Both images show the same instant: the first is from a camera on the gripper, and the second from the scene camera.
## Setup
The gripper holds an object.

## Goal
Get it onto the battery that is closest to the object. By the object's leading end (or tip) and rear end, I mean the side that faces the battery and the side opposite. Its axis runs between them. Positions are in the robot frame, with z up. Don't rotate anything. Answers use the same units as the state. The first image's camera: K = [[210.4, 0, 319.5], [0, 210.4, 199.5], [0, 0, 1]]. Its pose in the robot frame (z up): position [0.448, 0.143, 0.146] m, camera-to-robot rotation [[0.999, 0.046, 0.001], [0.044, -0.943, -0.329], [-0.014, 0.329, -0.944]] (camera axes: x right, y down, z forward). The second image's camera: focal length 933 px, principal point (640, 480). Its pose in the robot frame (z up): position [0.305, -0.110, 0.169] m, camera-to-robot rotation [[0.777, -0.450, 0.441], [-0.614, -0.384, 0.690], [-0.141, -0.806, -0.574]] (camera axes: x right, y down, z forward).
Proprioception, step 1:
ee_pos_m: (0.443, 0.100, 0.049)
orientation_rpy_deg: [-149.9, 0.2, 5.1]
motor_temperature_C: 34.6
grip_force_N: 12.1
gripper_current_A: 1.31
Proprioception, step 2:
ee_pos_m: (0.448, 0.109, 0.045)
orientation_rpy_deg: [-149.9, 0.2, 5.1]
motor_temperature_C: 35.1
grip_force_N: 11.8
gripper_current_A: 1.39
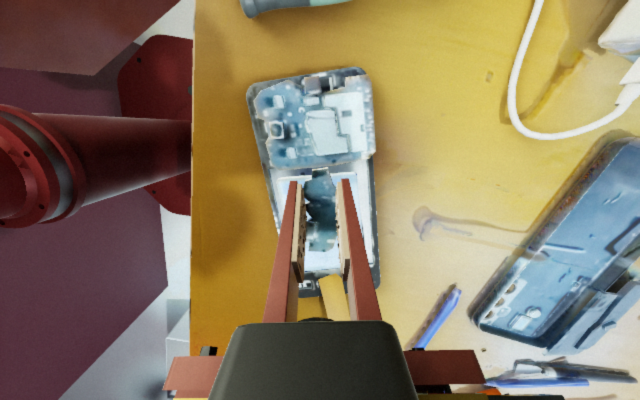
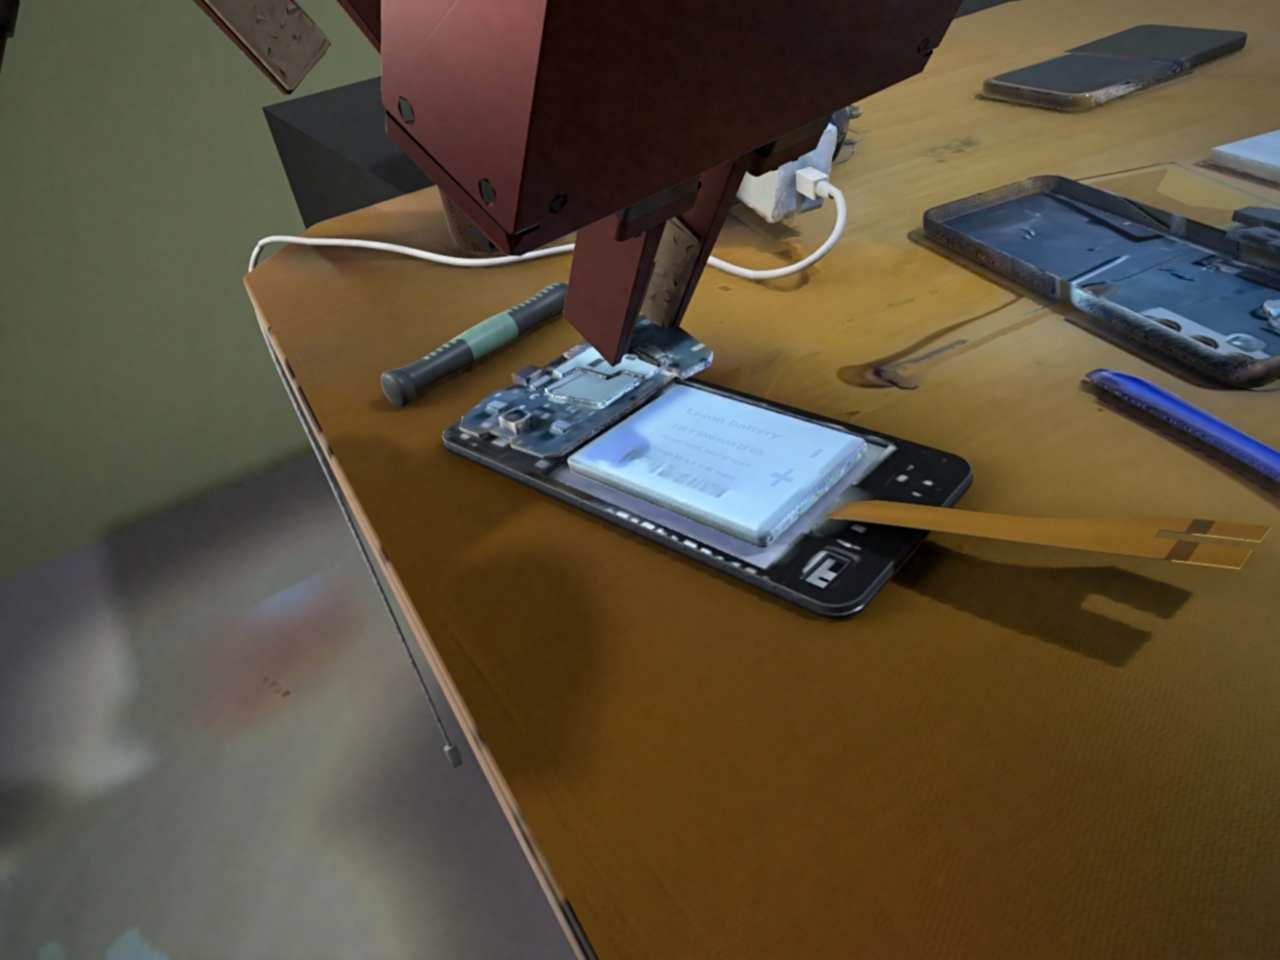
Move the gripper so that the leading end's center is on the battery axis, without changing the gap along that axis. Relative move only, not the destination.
(0.002, -0.023, 0.000)
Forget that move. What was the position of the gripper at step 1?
(0.443, 0.100, 0.049)
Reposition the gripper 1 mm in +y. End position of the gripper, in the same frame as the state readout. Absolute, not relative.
(0.448, 0.110, 0.045)
